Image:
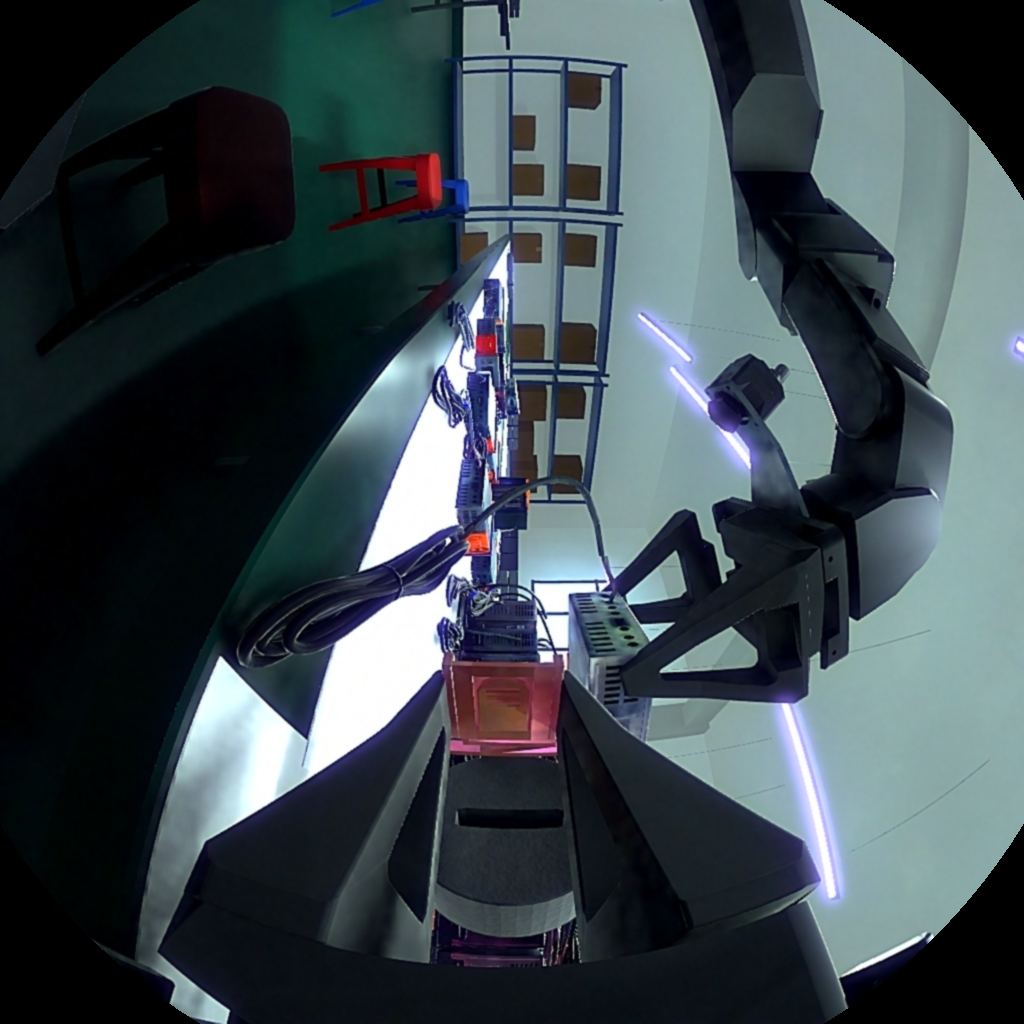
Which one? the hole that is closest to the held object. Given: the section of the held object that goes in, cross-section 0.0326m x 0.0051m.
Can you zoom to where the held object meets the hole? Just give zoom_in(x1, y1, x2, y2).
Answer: zoom_in(350, 600, 680, 930)
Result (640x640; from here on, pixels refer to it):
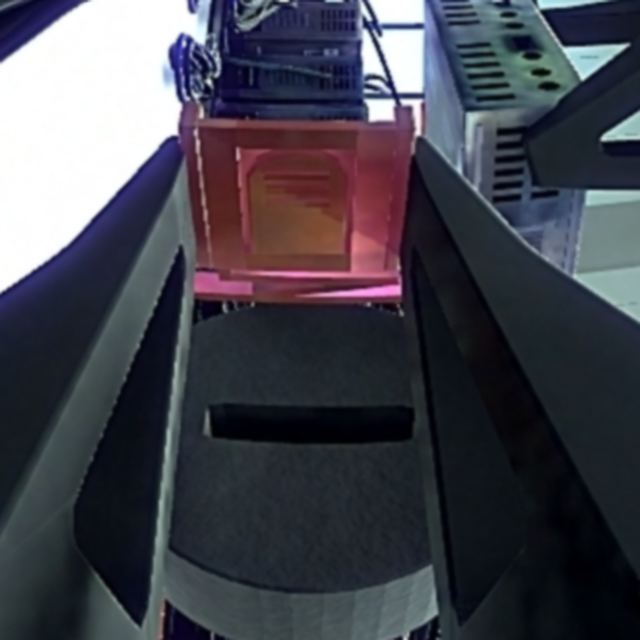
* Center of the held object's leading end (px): [299, 293]
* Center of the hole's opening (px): [311, 424]
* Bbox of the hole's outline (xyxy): [202, 401, 419, 441]
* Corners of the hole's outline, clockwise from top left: [208, 401], [415, 404], [419, 441], [202, 438]
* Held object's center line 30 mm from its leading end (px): [297, 152]
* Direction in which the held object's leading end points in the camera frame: [0.00, 0.94, 0.34]
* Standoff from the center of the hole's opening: 33.3 mm
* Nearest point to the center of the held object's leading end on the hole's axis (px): [312, 292]
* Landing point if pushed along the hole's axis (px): [299, 425]
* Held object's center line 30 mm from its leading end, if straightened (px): [298, 126]
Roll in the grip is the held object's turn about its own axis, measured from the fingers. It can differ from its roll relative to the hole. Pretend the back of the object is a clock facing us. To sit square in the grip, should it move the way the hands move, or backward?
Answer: It should move backward, 2°.
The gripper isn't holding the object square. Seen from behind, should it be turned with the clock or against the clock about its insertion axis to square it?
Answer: It should be turned against the clock.
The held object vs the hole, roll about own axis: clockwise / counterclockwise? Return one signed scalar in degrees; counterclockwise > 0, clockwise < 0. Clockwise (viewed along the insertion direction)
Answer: 0
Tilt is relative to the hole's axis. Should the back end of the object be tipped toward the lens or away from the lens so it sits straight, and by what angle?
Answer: Away from the lens, 11°
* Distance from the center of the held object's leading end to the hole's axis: 2.0 mm
